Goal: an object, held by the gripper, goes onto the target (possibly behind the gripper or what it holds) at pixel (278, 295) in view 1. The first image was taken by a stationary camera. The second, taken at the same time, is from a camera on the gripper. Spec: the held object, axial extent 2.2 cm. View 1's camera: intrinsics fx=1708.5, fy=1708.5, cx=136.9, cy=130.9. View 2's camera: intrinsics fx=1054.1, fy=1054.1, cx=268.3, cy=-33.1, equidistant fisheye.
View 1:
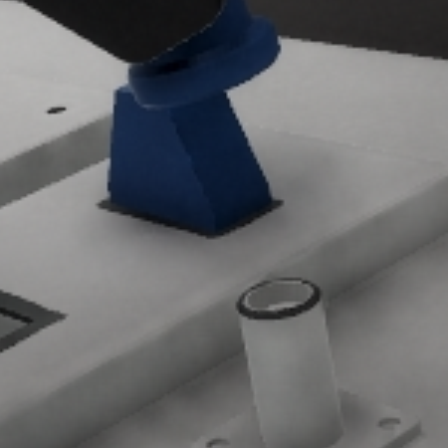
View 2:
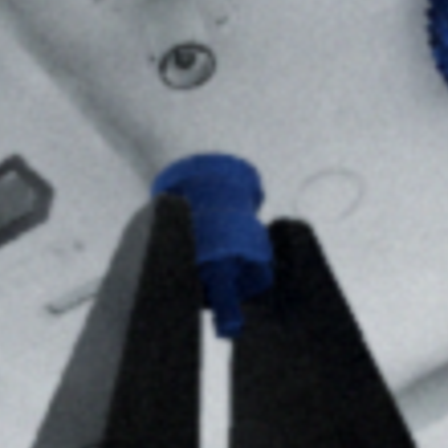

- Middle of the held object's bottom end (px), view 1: [209, 77]
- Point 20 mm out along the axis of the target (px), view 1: [244, 106]
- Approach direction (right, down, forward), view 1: [0.19, 0.93, 0.32]
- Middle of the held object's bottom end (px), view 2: [205, 186]
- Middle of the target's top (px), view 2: [188, 68]
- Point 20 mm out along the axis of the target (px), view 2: [217, 156]
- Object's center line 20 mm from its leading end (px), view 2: [227, 316]
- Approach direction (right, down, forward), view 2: [-0.25, -0.50, 0.83]
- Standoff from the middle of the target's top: 22.8 mm
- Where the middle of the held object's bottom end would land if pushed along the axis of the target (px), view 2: [172, 83]
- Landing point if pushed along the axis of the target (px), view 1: [249, 292]
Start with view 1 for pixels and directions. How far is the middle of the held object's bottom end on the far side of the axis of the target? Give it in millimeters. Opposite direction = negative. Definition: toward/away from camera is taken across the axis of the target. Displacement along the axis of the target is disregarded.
1.9
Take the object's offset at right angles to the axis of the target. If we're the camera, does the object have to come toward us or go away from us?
toward us
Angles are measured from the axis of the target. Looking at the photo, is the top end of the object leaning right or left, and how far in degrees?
Left, 10°
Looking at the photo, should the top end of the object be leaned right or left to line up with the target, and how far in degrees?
Right, 10°
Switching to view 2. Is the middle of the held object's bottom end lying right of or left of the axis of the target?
Left
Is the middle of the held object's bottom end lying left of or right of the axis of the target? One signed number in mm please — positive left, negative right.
2.8
